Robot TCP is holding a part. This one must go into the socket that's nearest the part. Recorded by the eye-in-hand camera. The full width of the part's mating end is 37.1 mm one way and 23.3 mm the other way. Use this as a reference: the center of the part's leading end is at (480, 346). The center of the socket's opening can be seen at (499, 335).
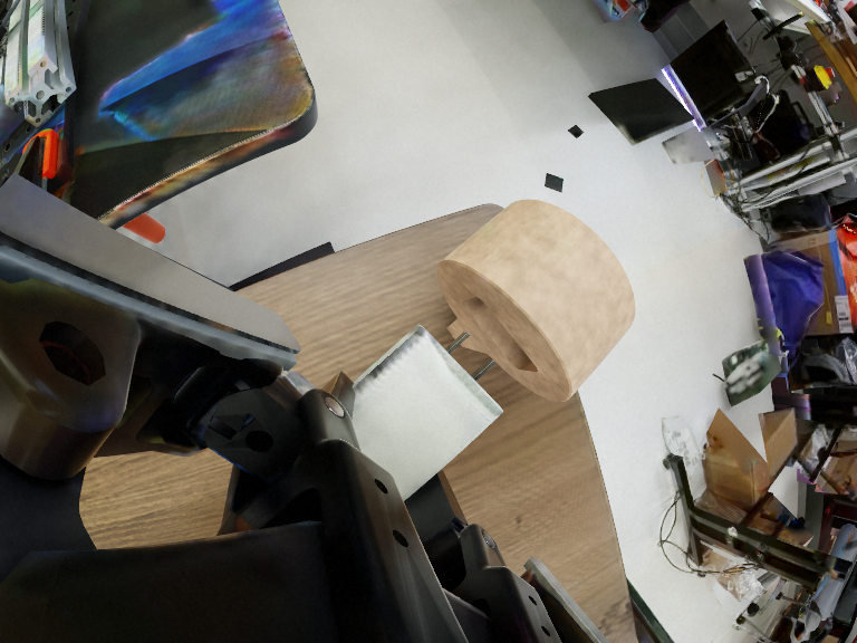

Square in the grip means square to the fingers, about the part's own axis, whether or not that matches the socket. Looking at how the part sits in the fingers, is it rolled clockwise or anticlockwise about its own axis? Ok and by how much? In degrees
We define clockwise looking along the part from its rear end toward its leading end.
7° anticlockwise
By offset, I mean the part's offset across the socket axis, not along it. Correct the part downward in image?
Yes
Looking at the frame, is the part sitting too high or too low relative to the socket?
Too high
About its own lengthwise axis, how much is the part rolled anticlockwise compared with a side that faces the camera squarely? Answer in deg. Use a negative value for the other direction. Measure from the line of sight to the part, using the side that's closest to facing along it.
-12
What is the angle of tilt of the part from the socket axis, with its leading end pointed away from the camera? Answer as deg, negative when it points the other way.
-6
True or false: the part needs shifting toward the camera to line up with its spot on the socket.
False
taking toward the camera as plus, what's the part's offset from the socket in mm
+25 mm
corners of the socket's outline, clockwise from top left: (460, 302), (478, 295), (540, 372), (515, 368)
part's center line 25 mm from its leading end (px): (422, 399)
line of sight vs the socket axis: 74°
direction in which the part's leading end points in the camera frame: [0.74, -0.67, 0.07]
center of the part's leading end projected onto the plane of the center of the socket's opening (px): (511, 317)
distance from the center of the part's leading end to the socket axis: 25 mm
